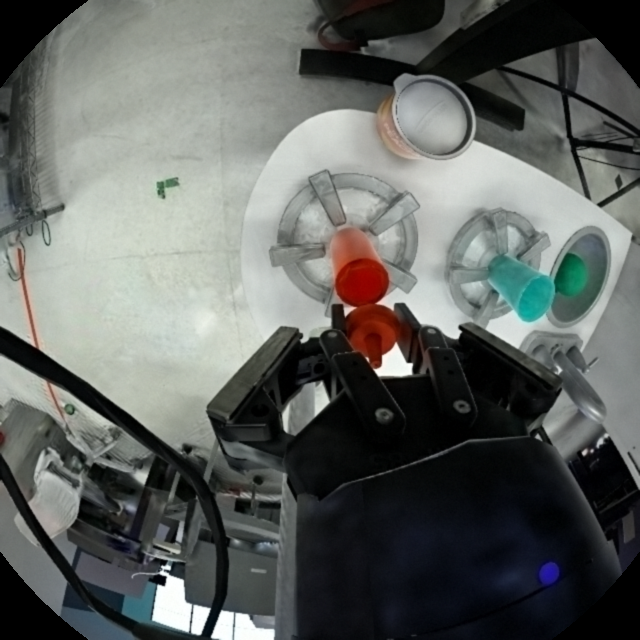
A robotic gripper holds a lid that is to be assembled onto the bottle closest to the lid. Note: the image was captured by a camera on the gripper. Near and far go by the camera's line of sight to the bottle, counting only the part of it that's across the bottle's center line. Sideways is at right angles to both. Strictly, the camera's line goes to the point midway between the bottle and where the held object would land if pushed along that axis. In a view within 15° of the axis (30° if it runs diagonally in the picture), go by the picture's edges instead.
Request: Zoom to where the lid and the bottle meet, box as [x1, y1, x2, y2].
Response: [280, 240, 440, 400]
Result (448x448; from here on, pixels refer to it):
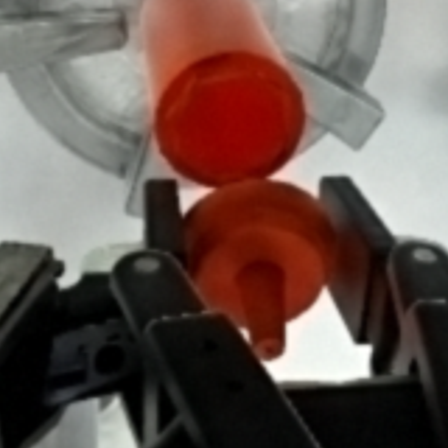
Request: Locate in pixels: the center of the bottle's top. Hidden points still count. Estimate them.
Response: (233, 131)
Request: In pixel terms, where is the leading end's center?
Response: (253, 246)
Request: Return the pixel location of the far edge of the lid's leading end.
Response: (272, 303)
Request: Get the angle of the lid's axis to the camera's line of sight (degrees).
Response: 39 degrees
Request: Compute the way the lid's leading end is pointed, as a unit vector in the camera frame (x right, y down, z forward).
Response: [0.01, -0.59, 0.81]
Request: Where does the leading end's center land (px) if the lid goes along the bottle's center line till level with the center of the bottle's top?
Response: (240, 202)
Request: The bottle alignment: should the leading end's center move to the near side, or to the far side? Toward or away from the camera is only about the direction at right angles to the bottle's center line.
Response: near side
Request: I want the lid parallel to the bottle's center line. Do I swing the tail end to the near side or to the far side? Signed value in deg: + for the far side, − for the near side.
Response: -3
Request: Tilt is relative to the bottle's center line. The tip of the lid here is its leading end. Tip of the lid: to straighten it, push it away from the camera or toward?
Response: Away
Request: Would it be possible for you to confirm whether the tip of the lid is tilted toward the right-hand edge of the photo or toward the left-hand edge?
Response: It is tilted toward the right-hand edge.
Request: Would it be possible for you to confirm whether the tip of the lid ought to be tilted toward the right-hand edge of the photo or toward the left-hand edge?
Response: It ought to be tilted toward the left-hand edge.
